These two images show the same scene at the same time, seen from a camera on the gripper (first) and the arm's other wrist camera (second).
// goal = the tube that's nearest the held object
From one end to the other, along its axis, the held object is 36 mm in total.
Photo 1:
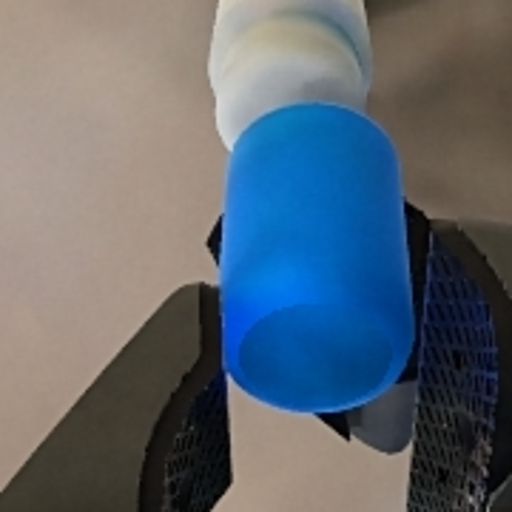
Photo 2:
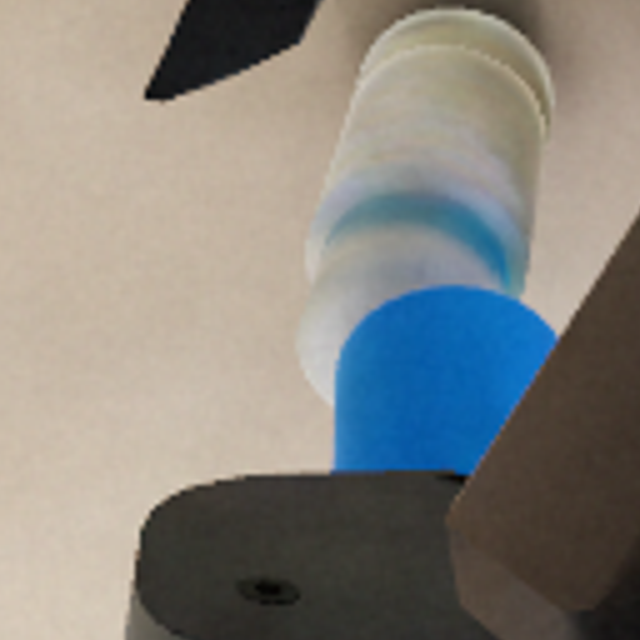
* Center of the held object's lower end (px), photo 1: [313, 172]
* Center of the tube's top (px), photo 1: [291, 116]
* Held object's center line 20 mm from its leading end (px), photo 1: [314, 267]
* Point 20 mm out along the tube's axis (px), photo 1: [291, 185]
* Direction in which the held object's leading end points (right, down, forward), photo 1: [0.01, -0.69, 0.72]
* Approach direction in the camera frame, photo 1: [0.00, -0.58, 0.82]
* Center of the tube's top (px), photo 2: [393, 357]
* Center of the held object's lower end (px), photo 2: [451, 377]
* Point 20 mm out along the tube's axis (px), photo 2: [365, 478]
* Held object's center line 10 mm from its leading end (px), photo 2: [454, 440]
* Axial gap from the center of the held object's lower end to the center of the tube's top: 5 mm
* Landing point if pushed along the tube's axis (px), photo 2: [457, 348]
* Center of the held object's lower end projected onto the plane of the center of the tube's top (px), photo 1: [312, 156]

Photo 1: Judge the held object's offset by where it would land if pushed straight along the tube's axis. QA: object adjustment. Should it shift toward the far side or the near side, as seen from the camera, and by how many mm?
Near side, 6 mm

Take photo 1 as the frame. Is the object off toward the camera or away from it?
away

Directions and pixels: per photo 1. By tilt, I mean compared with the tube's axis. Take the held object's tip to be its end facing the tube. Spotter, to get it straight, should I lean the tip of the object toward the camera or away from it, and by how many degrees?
Away from the camera, 8°

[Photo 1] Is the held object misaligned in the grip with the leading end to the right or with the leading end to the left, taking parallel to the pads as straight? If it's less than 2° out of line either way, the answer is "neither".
neither

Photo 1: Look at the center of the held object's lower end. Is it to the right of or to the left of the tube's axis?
Right

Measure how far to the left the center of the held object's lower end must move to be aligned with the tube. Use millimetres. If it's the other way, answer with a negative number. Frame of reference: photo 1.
+3
